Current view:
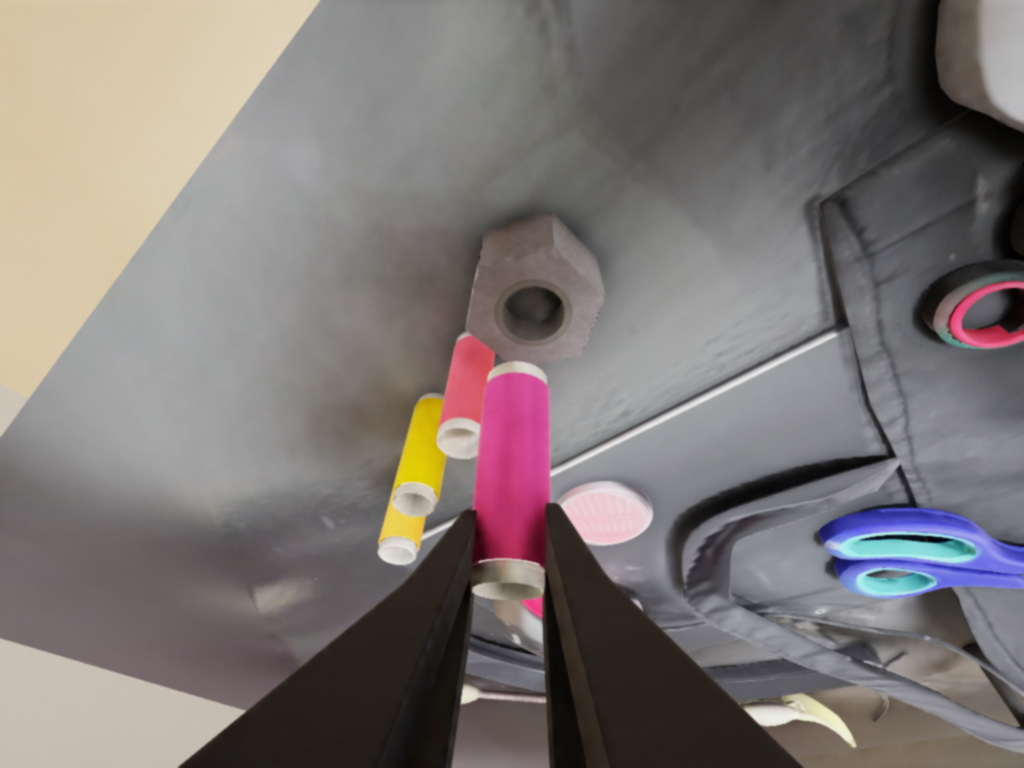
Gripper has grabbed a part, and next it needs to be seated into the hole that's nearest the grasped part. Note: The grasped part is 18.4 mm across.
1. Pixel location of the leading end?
(517, 379)

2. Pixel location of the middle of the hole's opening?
(533, 314)

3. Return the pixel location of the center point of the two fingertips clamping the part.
(510, 526)

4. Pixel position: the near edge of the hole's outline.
(533, 286)

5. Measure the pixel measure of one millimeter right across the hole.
3.0

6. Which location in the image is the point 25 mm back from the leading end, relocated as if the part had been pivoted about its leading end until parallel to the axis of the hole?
(515, 443)

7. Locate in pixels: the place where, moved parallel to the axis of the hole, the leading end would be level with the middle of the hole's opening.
(519, 317)

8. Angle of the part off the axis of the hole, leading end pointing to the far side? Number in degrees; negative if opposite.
-13

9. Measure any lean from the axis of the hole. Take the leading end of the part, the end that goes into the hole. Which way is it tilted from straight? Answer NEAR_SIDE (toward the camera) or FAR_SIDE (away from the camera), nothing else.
NEAR_SIDE

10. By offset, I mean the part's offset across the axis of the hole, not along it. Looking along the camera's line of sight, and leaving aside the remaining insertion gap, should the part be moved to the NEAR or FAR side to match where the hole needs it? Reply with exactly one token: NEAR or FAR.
NEAR

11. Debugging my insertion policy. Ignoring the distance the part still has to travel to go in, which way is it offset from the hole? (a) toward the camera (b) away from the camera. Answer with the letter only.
b

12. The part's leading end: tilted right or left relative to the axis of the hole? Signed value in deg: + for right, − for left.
1

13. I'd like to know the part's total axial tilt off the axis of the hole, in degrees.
13
